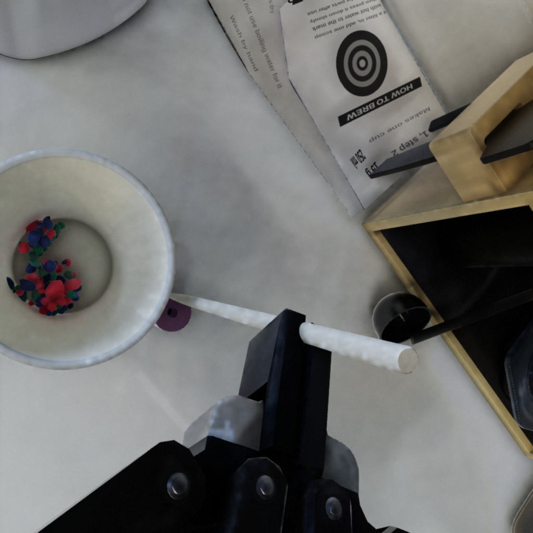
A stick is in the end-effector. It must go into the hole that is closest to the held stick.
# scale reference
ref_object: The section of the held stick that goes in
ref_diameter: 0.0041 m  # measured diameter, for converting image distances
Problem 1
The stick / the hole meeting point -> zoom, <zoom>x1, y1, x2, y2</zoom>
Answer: <zoom>120, 250, 220, 350</zoom>
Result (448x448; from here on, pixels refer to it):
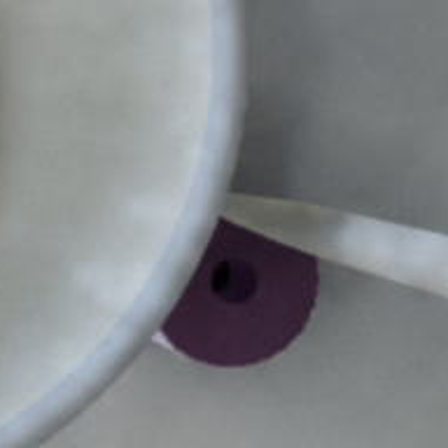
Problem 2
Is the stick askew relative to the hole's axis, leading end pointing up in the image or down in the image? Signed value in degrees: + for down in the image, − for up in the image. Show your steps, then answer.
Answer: Leading end at [228, 206]
50 mm back along its center line: [321, 231]
If it were straight, that would be at [324, 220]
The difference has a component of 10.7 px down in the image
At about 9.4 px/mm, that's 10.7 / 9.4 = 1.1 mm
Its rear end leans asin(1.1 / 50) = 1° that way, so its leading end points up in the image
=> -1
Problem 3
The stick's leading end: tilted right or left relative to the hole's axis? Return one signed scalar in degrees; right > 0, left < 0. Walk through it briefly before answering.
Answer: Leading end at [228, 206]
50 mm back along its center line: [321, 231]
If it were straight, that would be at [324, 220]
The difference has a component of 3.3 px left
At about 9.21 px/mm, that's 3.3 / 9.21 = 0.4 mm
Its rear end leans asin(0.4 / 50) = 0° that way
=> 0
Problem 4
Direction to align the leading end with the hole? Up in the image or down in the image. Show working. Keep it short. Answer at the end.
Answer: Leading end at [228, 206], hole at [234, 281]
Gap along the axis ≈ 6.3 mm
Pushed straight in, it lands at [218, 204]
Its miss has a component of 76.6 px up in the image
Scale that way ≈ 7.77 px/mm
Offset = 76.6 / 7.77 = 9.9 mm
=> down
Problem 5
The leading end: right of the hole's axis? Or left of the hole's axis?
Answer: left
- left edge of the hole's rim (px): [211, 281]
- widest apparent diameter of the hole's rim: 48 px
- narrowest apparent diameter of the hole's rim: 46 px
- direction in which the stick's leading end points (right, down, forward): [-0.37, 0.00, 0.93]
